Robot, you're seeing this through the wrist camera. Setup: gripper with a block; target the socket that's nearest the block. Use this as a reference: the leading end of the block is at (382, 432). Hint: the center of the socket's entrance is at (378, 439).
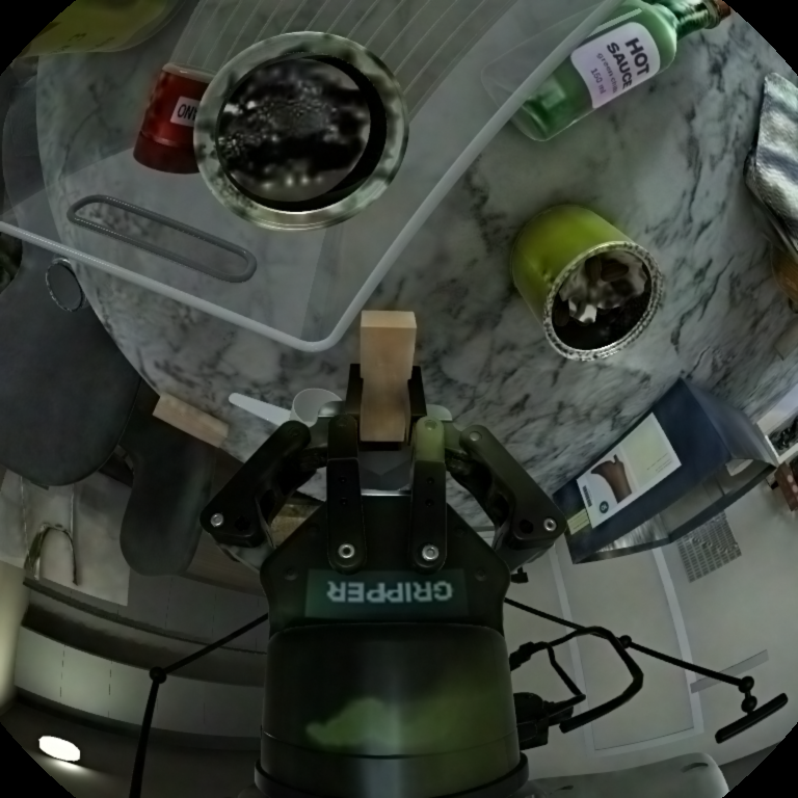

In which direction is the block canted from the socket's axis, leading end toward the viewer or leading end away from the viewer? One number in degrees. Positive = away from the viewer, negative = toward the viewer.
-5
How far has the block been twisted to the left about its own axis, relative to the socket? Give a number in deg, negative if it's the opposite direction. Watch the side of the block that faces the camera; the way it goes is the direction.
1
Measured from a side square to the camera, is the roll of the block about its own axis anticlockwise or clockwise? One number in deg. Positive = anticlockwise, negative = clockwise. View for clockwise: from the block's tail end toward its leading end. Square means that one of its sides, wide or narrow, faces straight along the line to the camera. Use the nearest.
3
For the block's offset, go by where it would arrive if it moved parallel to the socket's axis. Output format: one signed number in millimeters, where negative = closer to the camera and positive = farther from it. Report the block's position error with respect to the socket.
-3
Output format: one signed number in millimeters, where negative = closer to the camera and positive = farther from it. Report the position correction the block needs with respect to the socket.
3
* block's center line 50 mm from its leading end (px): (385, 363)
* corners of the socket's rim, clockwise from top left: (356, 428), (399, 427), (401, 450), (356, 451)
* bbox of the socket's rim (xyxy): [356, 427, 401, 451]
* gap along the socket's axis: 11 mm
